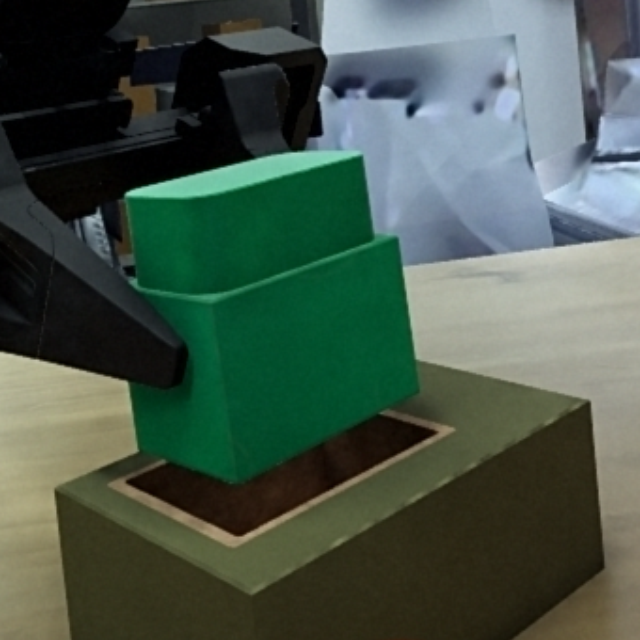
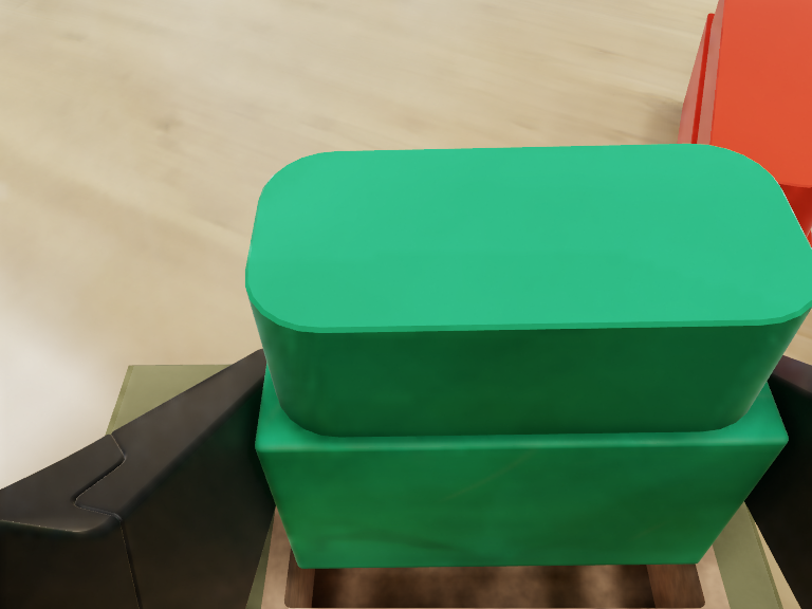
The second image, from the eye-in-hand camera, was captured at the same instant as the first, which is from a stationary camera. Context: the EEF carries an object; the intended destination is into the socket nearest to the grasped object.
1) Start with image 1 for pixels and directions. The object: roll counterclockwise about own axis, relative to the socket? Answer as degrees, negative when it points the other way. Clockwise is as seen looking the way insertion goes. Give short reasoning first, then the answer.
Across its bottom, its midline runs from (232, 407) to (337, 435)
Matched to the socket, that would run from (233, 406) to (336, 435)
So it's rolled about 1° counterclockwise
Answer: 1

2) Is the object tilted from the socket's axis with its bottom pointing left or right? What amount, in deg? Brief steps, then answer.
Bottom at (282, 420)
50 mm back along its center line: (251, 207)
If it were straight, that would be at (260, 207)
The difference has a component of 8.8 px left
At about 4.44 px/mm, that's 8.8 / 4.44 = 2.0 mm
Its rear end leans asin(2.0 / 50) = 2° that way, so its bottom points right
Answer: right, 2°

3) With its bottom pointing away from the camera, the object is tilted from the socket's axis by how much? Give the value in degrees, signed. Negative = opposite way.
-1

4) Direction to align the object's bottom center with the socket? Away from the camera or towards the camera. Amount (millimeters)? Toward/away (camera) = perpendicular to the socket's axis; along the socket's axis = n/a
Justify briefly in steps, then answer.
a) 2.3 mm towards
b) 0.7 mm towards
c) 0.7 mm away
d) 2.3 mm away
Image 1: bottom at (282, 420), socket at (284, 456)
Image 2: bottom at (490, 475), socket at (486, 504)
Let g be the gap along the axis, d the offset away from image 1's camera, and s the offset to the right in image 1
s ≈ 0.3 mm
In image 1 it looks 7.9 mm out along the axis: 0.91 g + 0.41 d = 7.9
In image 2 it looks 4.9 mm out along the axis: 0.47 g - 0.7 d + 0.54 s = 4.9
Solving: g = 9.0 mm, d = -0.7 mm
Answer: c

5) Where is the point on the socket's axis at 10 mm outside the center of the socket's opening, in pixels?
(280, 414)

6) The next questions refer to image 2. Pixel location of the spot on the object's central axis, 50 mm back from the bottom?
(517, 276)

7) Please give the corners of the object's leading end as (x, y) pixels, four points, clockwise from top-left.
(312, 399), (656, 394), (701, 564), (296, 569)

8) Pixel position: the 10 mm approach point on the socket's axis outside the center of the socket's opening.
(488, 475)

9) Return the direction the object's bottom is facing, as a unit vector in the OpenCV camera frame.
[0.02, 0.65, 0.76]

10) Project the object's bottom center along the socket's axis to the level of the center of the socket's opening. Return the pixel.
(487, 500)

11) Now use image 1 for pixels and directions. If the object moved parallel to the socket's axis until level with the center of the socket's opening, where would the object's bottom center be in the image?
(285, 457)
